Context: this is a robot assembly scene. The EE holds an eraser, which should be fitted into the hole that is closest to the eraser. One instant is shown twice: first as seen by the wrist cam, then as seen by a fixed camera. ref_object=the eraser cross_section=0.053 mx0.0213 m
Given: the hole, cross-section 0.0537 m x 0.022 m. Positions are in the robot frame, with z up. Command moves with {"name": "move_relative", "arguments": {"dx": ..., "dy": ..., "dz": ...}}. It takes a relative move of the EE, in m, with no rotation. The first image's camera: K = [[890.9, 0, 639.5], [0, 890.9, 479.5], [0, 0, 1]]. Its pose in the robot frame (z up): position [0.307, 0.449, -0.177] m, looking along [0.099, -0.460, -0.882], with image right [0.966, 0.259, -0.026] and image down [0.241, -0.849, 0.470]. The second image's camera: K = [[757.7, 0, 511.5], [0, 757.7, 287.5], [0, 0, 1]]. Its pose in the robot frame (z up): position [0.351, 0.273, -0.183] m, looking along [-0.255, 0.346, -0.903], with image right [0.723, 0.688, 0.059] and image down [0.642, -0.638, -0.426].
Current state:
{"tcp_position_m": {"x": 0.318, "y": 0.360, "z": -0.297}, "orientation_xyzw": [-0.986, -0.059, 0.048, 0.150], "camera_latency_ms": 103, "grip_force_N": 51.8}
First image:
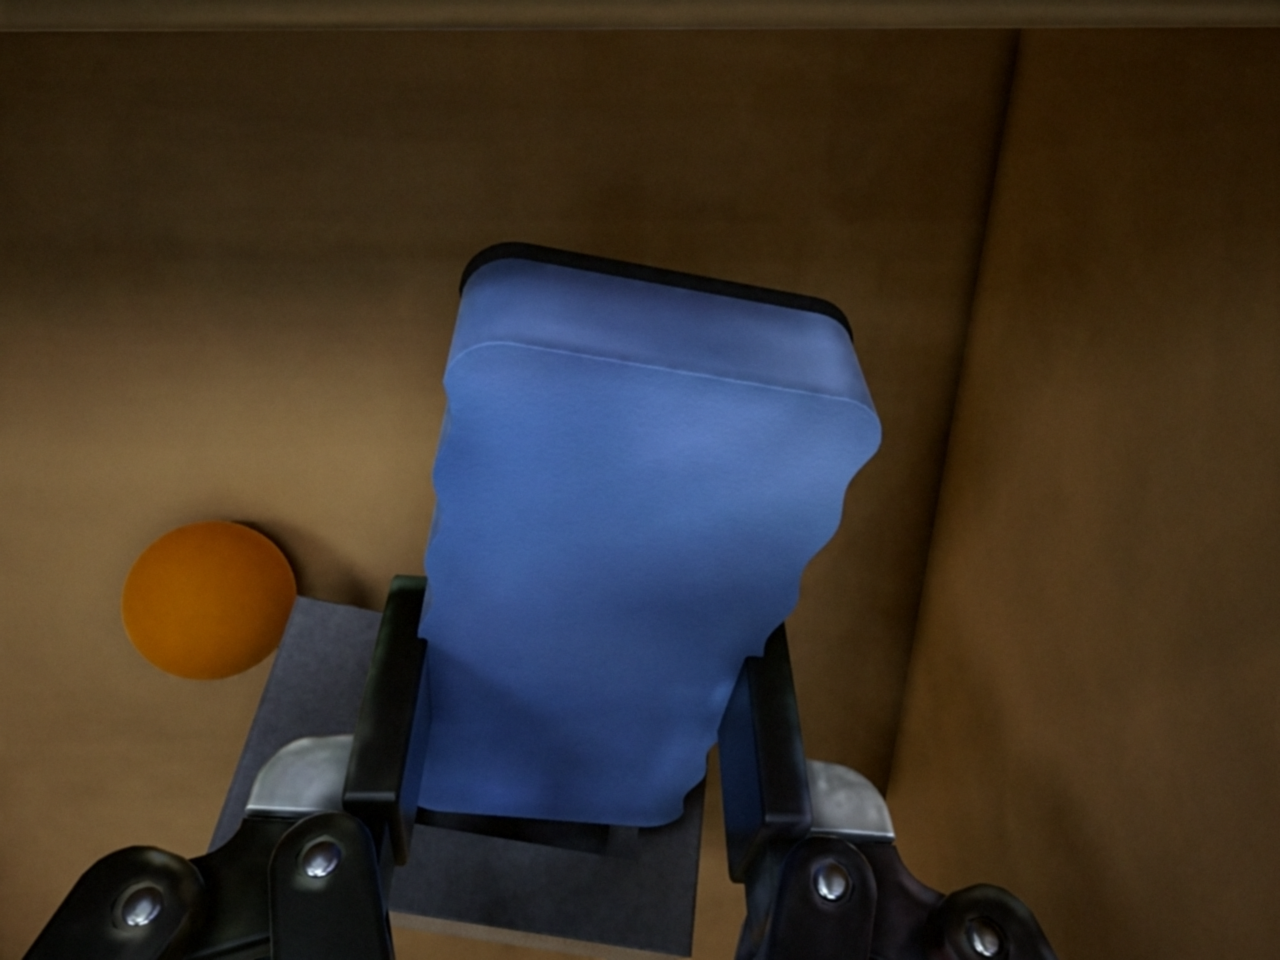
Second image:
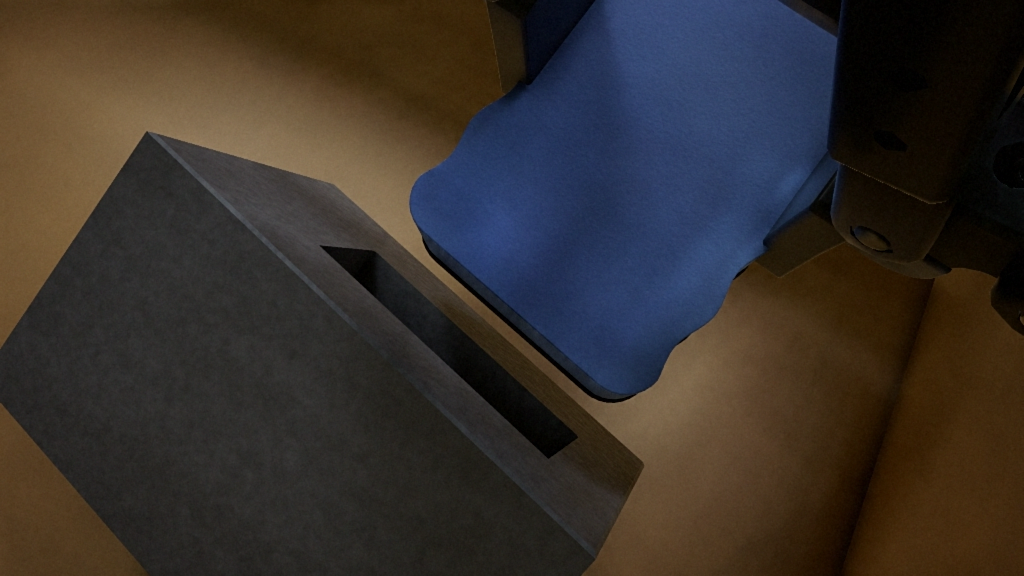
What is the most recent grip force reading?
51.8 N
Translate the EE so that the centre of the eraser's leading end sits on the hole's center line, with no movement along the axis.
{"name": "move_relative", "arguments": {"dx": -0.004, "dy": -0.001, "dz": 0.001}}
